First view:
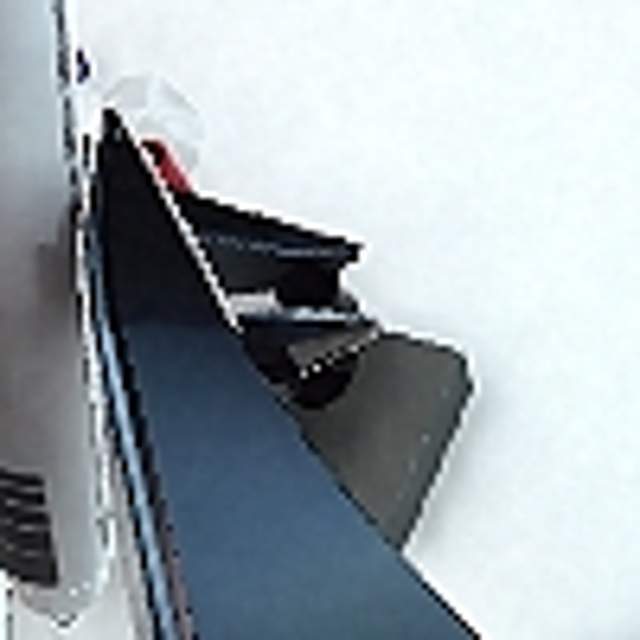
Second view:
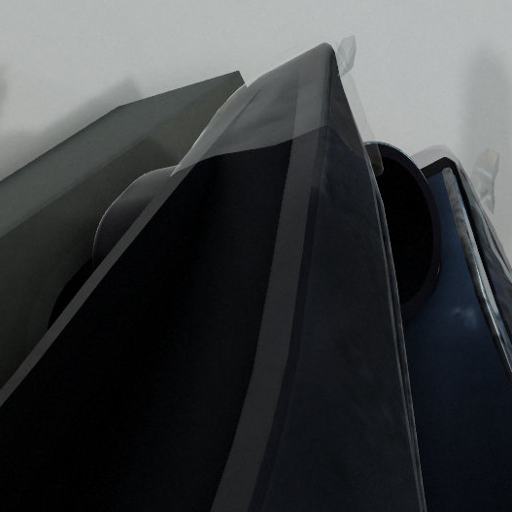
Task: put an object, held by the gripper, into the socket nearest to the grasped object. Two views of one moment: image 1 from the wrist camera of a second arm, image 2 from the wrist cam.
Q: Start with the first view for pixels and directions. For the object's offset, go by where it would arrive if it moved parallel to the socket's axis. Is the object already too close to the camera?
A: No
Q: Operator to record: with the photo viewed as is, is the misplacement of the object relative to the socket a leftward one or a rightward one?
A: Rightward
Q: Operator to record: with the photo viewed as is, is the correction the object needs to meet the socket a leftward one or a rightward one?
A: Leftward
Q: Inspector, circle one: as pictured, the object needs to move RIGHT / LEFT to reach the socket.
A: Left
